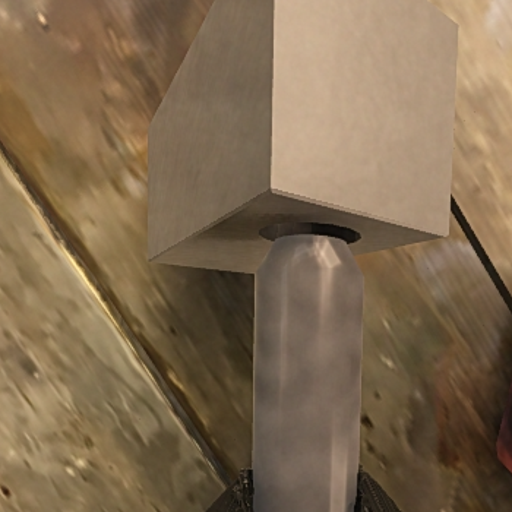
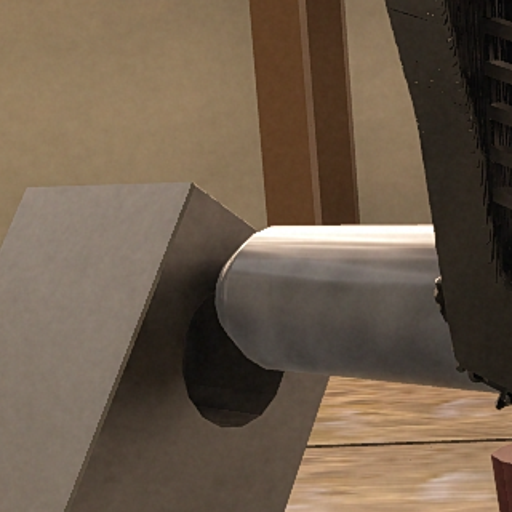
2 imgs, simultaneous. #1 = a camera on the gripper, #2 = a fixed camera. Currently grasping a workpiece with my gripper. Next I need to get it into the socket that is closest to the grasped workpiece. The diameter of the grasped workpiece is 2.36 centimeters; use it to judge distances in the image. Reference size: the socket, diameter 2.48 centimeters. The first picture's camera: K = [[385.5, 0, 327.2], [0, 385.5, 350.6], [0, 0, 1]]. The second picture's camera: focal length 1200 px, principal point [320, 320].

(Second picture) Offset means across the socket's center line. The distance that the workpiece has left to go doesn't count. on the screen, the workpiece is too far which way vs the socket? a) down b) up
b
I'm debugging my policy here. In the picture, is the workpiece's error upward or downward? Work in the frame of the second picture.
Upward
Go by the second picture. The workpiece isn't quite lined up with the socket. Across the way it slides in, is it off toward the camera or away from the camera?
toward
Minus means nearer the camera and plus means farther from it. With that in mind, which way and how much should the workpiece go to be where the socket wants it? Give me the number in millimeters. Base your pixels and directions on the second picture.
+2 mm
